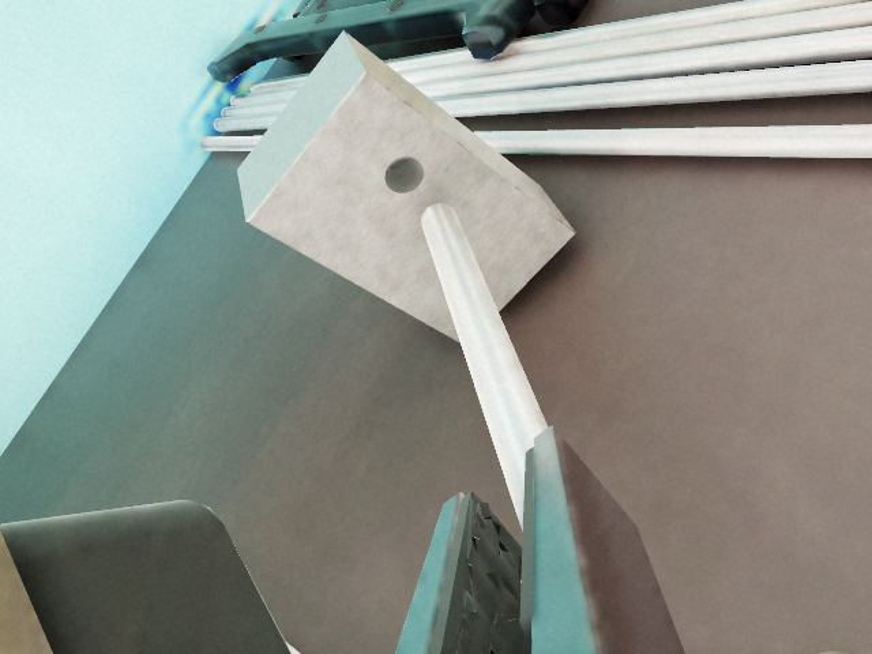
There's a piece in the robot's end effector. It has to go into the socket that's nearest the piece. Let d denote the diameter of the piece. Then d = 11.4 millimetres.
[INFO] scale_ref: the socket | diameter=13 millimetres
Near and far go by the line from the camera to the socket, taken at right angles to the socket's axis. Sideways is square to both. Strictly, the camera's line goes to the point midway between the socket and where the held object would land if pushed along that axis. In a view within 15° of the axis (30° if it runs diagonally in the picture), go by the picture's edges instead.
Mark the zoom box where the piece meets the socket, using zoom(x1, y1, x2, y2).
zoom(330, 130, 500, 300)
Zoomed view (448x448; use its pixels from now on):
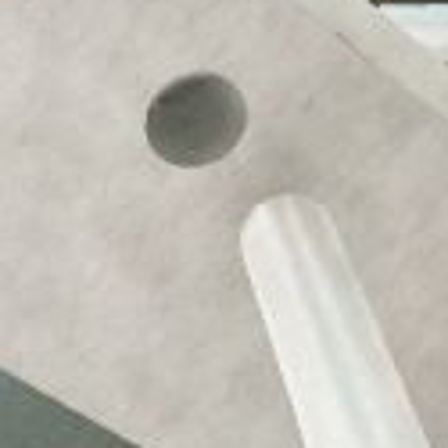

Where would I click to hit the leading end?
[287, 237]

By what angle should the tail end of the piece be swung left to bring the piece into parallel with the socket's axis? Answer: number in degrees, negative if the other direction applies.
-3

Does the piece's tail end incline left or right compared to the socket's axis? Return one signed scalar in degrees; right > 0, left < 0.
-3

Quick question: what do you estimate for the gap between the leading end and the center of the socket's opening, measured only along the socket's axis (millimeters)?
16.0 mm

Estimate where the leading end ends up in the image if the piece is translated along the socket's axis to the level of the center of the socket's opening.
[253, 174]

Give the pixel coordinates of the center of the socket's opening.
[196, 120]

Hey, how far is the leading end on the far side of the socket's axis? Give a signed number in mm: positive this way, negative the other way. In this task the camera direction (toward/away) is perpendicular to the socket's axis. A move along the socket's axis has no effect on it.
+10.8

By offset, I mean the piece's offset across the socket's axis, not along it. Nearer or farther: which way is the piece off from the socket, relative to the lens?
Farther

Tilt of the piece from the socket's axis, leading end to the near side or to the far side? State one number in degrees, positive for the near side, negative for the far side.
-10

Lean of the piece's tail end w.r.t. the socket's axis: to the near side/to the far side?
Near side

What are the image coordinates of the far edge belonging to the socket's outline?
[217, 161]

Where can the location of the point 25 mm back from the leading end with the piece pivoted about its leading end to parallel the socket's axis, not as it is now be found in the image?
[346, 348]

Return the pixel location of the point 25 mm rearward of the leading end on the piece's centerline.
[320, 325]

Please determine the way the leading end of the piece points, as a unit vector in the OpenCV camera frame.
[-0.15, -0.51, 0.85]

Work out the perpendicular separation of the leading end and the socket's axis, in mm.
11.3 mm
